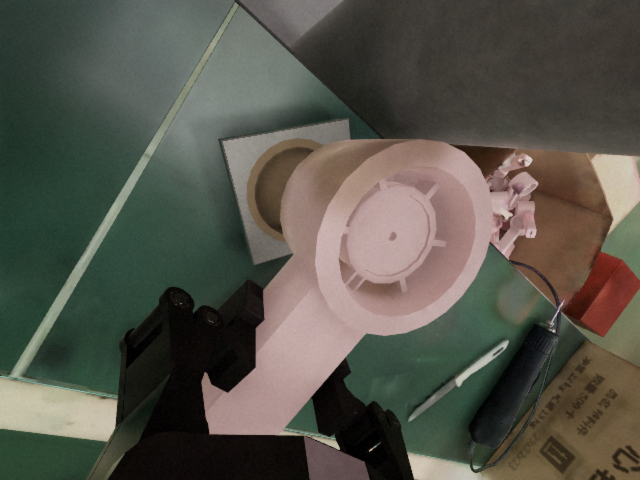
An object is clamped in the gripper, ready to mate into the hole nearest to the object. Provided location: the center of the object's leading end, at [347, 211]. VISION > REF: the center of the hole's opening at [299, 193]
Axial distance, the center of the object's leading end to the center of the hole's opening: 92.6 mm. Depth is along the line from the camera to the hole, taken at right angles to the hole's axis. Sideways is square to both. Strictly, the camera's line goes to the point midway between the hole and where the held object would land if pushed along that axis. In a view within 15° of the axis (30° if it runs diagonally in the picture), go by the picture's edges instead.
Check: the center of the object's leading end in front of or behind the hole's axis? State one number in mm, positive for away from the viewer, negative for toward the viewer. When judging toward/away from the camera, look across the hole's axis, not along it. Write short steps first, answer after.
Leading end at [347, 211], hole at [299, 193]
Gap along the axis ≈ 92.6 mm
Pushed straight in, it lands at [288, 179]
Its miss has a component of 16.2 px toward the viewer
Scale that way ≈ 1.32 px/mm
Offset = 16.2 / 1.32 = 12.3 mm
Answer: -12.3

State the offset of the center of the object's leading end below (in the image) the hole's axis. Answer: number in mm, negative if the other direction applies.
-4.7

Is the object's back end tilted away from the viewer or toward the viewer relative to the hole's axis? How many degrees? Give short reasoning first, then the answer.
If it were straight, the object would be seen about 31° from end-on
It's seen about 27° from end-on
Its back end leans 31 - 27 = 4° toward the viewer, so its leading end points away from the viewer
Answer: 4 degrees toward

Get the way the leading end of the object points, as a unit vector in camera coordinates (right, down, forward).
[-0.32, -0.30, 0.90]
